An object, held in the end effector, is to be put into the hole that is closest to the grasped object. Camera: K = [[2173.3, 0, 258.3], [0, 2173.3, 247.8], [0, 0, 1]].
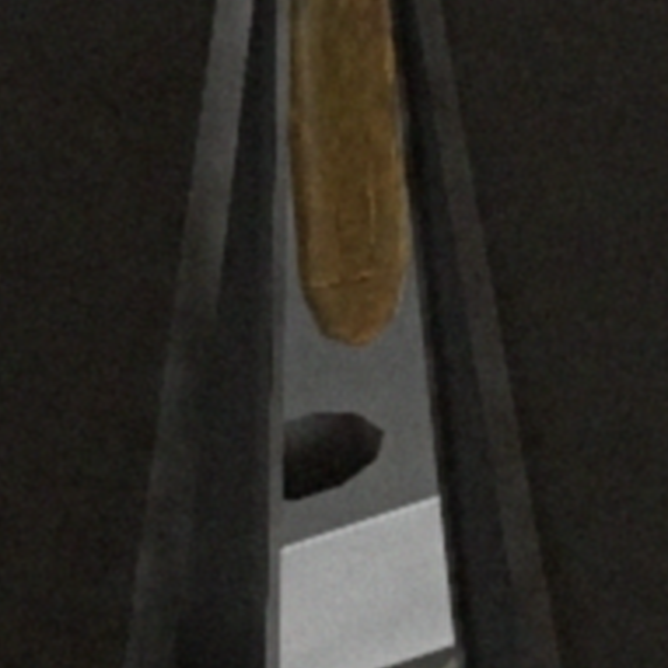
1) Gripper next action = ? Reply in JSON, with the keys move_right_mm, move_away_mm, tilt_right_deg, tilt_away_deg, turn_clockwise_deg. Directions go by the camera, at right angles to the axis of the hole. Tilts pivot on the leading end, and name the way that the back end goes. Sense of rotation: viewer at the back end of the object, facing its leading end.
{"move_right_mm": -6.7, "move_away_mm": 3.4, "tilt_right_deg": -5, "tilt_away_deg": 1, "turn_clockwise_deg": 0}
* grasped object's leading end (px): [359, 336]
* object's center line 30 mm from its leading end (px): [341, 96]
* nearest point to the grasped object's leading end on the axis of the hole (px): [261, 325]
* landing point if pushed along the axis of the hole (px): [394, 466]
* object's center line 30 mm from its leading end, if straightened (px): [295, 103]
